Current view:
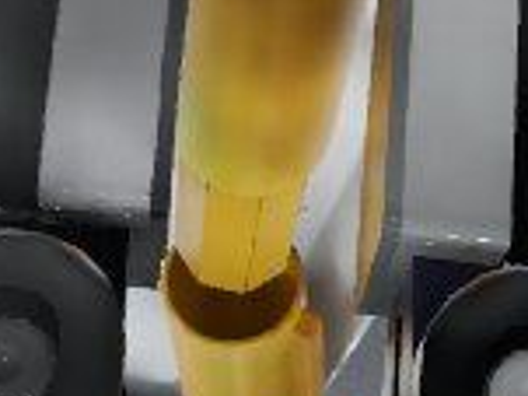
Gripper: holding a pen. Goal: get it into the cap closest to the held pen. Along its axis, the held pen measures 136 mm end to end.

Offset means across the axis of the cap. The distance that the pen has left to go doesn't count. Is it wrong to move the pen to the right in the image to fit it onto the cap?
Yes

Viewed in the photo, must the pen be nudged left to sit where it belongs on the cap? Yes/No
Yes

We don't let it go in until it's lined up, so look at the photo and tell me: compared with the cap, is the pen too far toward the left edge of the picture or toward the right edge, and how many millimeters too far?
Toward the right edge, 0.7 mm

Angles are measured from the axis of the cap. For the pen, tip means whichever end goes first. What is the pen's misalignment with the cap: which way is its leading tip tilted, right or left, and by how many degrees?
Left, 4 degrees

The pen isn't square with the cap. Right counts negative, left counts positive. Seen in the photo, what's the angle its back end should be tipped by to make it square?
4°

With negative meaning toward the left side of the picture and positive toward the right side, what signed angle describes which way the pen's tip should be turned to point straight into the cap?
+4°

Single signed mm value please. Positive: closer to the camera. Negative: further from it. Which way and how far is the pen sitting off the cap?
-4.2

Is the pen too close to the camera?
No.

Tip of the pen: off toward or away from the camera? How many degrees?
Away, 8°
